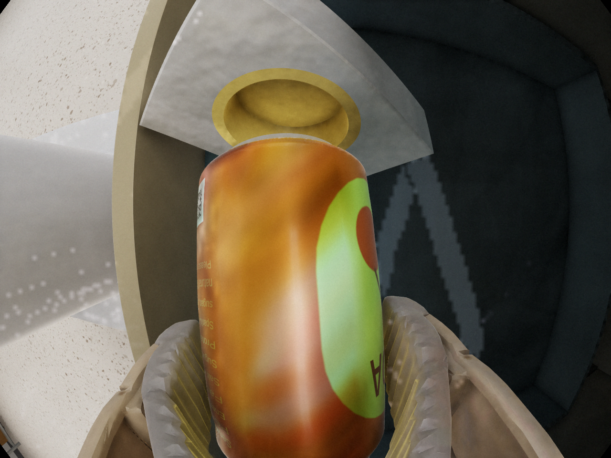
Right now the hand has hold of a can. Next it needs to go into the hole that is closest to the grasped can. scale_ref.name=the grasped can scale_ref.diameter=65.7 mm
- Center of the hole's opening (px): [285, 126]
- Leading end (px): [282, 165]
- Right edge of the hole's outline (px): [346, 135]
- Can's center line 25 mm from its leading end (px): [284, 224]
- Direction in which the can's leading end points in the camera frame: [-0.07, -0.97, 0.21]
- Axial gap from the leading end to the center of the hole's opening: 34.7 mm
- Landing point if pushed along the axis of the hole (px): [289, 104]
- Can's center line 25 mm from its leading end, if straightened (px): [275, 222]
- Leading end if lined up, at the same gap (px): [278, 183]
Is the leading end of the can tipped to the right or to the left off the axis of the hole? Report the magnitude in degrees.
8° left
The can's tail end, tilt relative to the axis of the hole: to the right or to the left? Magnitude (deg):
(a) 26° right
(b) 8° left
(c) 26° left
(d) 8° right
d
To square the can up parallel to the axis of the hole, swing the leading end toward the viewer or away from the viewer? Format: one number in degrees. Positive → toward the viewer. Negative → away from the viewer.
-3
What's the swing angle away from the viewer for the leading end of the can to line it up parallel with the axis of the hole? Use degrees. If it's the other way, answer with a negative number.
3
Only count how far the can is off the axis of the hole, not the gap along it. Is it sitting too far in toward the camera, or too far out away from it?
Too far in toward the camera
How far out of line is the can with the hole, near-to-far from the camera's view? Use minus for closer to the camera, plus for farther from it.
-17.4 mm
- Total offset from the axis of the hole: 17.4 mm
